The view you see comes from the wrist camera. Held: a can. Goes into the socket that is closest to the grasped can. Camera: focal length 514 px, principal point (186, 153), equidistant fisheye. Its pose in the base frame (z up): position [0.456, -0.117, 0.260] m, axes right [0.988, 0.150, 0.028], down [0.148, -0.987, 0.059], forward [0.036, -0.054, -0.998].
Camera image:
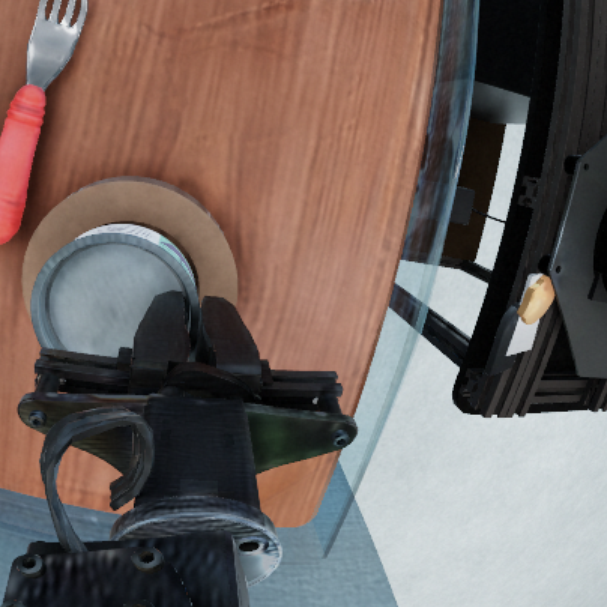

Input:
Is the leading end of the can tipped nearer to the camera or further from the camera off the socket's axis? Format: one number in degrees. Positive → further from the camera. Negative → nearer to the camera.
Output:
+3

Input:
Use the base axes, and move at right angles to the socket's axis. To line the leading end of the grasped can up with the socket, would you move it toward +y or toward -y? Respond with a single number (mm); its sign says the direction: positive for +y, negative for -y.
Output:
-4.0

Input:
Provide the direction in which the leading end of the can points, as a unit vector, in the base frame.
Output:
[0.03, -0.05, -1.00]

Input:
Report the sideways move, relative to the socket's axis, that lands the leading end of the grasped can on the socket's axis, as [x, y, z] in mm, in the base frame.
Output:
[1.3, -4.0, 0.0]

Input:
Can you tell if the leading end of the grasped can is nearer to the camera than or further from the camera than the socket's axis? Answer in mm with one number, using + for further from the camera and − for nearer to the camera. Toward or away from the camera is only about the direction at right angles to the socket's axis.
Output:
-3.8

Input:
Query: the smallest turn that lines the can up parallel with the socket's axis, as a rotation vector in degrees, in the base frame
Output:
[3, 1, 0]
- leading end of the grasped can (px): (122, 295)
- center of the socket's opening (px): (127, 290)
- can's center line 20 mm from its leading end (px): (117, 308)
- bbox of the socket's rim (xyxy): [58, 221, 199, 354]
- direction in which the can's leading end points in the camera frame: [-0.01, -0.01, 1.00]
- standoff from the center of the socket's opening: 19.0 mm
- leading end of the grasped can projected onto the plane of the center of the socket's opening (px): (126, 282)
